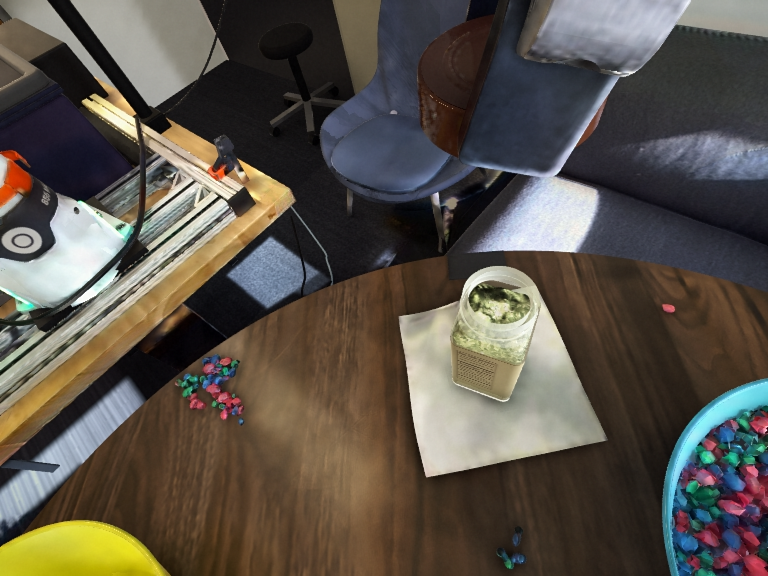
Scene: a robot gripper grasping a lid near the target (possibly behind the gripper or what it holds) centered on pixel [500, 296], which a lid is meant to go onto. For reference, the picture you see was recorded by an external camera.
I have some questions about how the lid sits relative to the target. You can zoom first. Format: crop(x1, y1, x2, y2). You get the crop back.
crop(280, 0, 750, 470)
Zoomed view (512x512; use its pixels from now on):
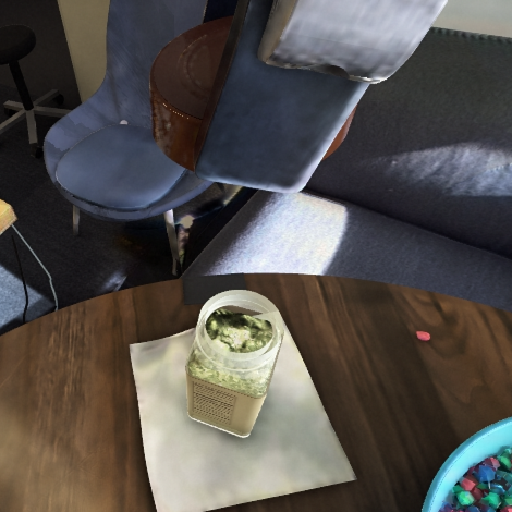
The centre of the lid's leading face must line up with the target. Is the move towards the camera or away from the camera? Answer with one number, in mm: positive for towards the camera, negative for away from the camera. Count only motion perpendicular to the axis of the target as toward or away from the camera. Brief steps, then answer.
Lower end at (245, 116), target at (239, 322)
Gap along the axis ≈ 107.9 mm
Pushed straight on, it lands at (220, 334)
Its miss has a component of 15.1 px towards the camera
Scale that way ≈ 1.87 px/mm
Offset = 15.1 / 1.87 = 8.1 mm
Final answer: -8.1
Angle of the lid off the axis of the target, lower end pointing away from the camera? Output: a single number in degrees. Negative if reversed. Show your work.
If it were straight, the lid would be seen about 57° from end-on
It's seen about 56° from end-on
Its top leans 57 - 56 = 1° towards the camera, so its lower end points away from the camera
Final answer: 1
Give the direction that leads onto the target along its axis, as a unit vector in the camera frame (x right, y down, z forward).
[0.17, 0.53, 0.83]
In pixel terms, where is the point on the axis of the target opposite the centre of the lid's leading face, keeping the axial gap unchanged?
(283, 96)
